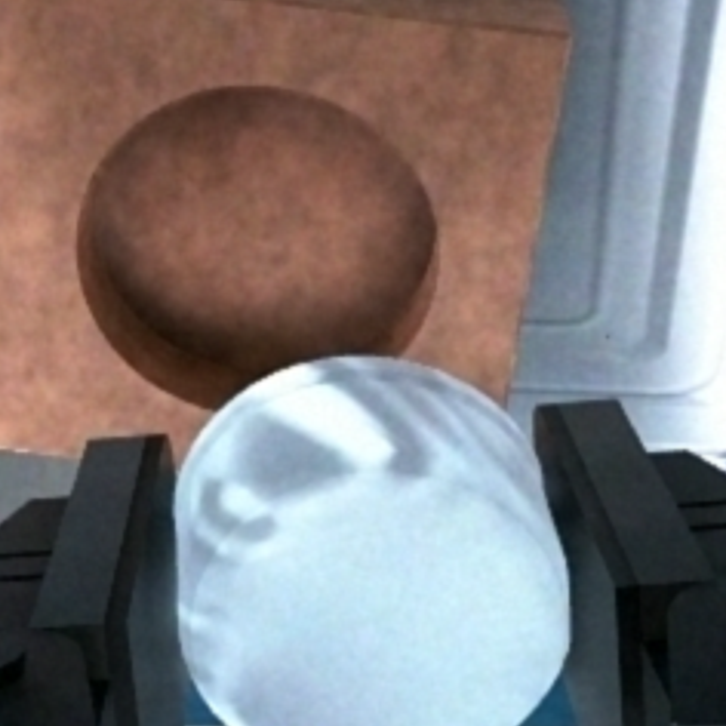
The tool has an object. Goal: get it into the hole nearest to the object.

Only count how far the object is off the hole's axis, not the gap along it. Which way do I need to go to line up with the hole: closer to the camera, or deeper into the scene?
Closer to the camera.
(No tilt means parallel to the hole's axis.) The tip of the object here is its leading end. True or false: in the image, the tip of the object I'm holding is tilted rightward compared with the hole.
False
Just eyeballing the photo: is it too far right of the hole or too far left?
It's too far right.
